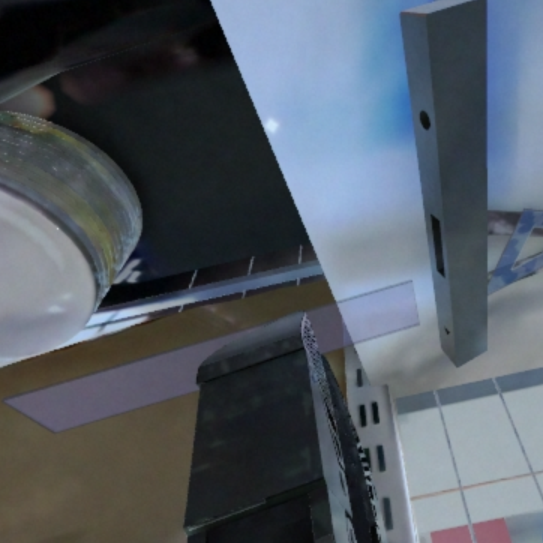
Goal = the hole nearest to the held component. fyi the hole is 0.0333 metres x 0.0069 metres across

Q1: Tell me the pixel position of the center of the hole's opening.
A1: (438, 247)
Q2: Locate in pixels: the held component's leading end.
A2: (415, 303)
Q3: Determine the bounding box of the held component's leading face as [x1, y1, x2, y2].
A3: [411, 279, 419, 325]
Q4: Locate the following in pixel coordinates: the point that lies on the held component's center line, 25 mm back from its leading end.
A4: (358, 320)
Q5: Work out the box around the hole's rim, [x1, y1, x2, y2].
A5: [430, 213, 445, 278]
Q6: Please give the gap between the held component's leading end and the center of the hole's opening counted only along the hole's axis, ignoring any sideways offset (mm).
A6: 21.4
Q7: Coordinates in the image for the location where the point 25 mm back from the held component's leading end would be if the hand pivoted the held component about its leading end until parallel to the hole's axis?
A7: (362, 331)
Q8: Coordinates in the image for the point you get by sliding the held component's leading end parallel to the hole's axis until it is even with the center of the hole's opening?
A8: (458, 281)
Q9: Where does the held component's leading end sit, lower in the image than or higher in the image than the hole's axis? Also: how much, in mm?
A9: 17.0 mm lower
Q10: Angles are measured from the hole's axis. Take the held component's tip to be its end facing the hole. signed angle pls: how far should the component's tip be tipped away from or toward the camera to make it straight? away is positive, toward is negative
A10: +10.0°
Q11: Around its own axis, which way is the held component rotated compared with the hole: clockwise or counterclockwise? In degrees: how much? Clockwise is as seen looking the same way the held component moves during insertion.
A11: 2.0° clockwise
